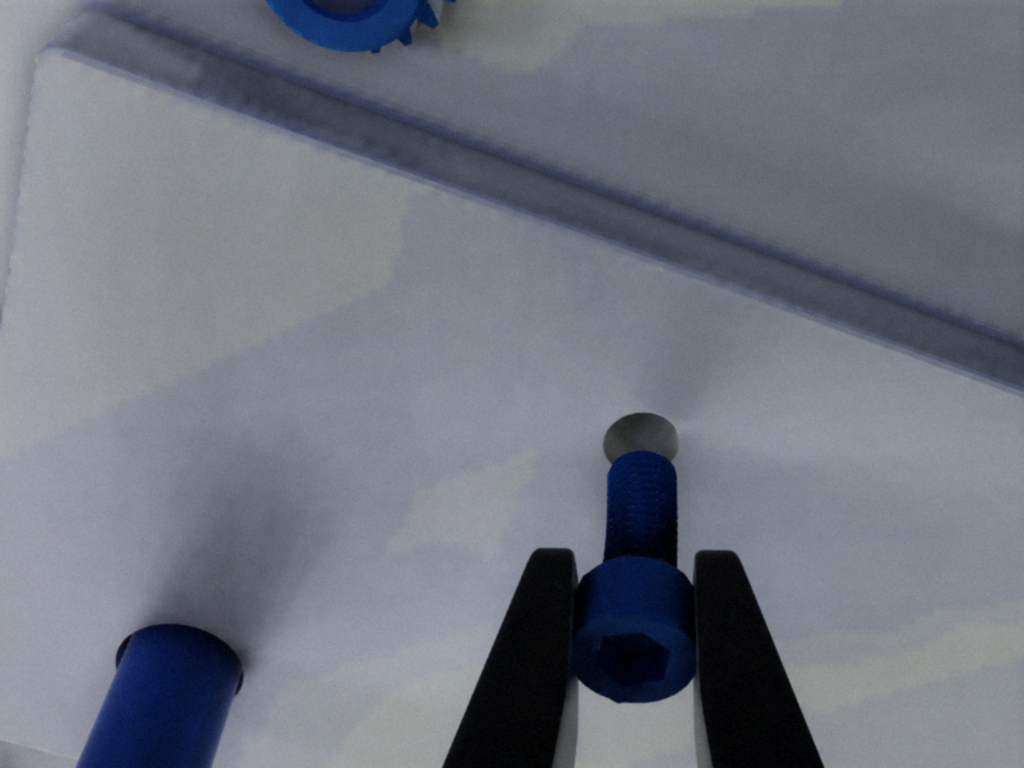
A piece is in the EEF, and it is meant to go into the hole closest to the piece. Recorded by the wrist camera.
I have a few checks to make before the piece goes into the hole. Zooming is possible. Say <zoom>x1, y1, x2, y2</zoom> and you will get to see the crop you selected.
<zoom>520, 370, 870, 720</zoom>
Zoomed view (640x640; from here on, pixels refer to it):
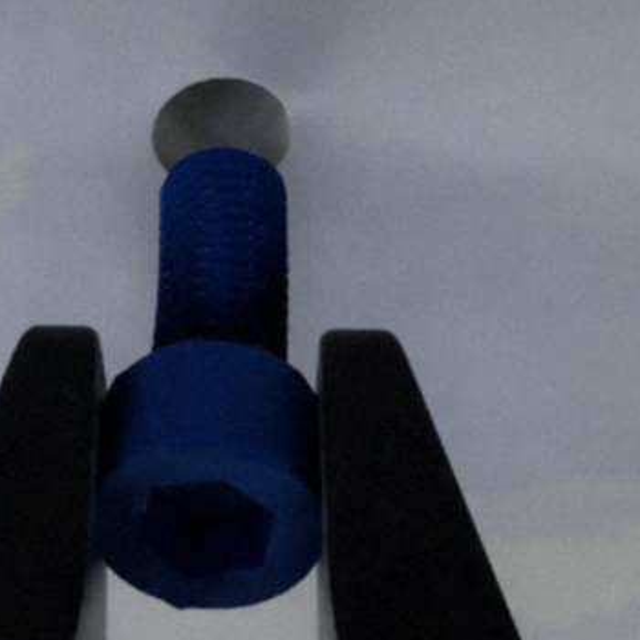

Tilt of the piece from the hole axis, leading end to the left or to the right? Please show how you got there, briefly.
Leading end at [223, 191]
20 mm back along its center line: [213, 419]
If it were straight, that would be at [249, 414]
The difference has a component of 35.6 px to the left
At about 18.38 px/mm, that's 35.6 / 18.38 = 1.9 mm
Its tail end leans asin(1.9 / 20) = 5° that way, so its leading end points to the right
Final answer: right

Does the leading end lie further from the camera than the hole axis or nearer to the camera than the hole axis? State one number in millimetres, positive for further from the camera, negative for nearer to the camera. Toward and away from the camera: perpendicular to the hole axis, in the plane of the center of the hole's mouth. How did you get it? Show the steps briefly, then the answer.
Leading end at [223, 191], hole at [222, 135]
Gap along the axis ≈ 6.8 mm
Pushed straight in, it lands at [216, 127]
Its miss has a component of 8.7 px nearer to the camera
Scale that way ≈ 12.47 px/mm
Offset = 8.7 / 12.47 = 0.7 mm
Final answer: -0.7
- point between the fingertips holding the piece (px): [183, 357]
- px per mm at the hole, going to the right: 15.4
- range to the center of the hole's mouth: 14.2 cm
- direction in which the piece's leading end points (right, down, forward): [0.12, -0.56, 0.82]
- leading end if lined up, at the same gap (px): [229, 199]
